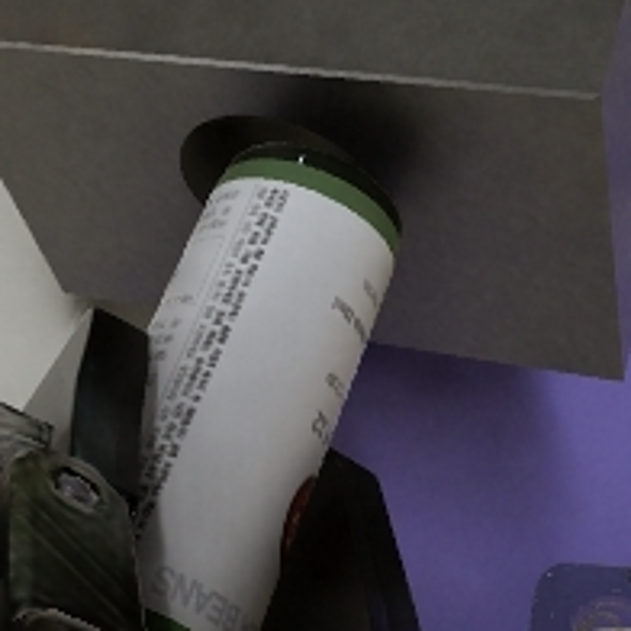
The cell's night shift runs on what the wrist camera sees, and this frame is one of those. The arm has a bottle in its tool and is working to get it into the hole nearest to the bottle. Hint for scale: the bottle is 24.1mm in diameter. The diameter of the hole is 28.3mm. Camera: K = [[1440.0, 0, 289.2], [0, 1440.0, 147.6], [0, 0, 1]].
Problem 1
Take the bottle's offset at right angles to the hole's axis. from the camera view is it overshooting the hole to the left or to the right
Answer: to the right
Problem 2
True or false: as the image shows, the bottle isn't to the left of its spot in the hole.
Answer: True
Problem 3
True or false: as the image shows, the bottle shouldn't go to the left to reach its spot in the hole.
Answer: False
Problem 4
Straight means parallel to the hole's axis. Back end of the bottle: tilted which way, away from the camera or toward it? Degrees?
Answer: Away from the camera, 5°
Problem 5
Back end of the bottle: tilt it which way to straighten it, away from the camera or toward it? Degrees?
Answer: Toward the camera, 5°
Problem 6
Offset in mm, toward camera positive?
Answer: 9 mm
